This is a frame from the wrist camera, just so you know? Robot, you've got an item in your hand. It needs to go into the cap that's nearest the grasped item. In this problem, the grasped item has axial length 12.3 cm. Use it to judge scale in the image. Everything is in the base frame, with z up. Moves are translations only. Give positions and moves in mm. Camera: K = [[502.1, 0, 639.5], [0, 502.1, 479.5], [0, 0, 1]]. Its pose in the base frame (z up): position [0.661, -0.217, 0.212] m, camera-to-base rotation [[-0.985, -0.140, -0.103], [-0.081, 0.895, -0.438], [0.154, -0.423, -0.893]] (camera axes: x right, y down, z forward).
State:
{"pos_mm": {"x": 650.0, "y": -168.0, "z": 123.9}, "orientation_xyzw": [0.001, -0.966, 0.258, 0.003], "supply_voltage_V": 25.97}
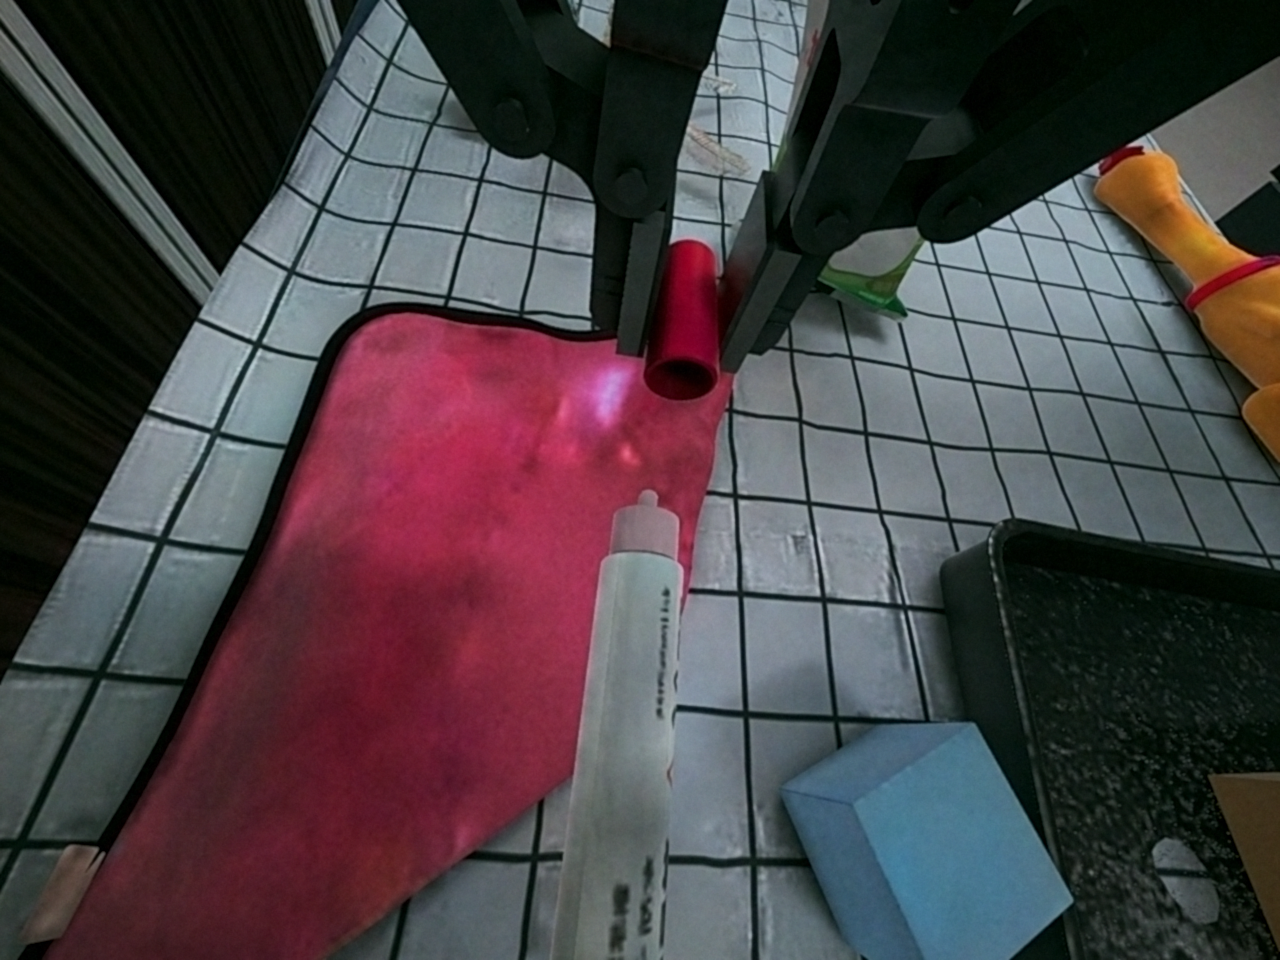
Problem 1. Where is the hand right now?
{"x": 650.0, "y": -168.0, "z": 123.9}
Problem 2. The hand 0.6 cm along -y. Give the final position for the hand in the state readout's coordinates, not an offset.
{"x": 650.0, "y": -174.0, "z": 123.9}
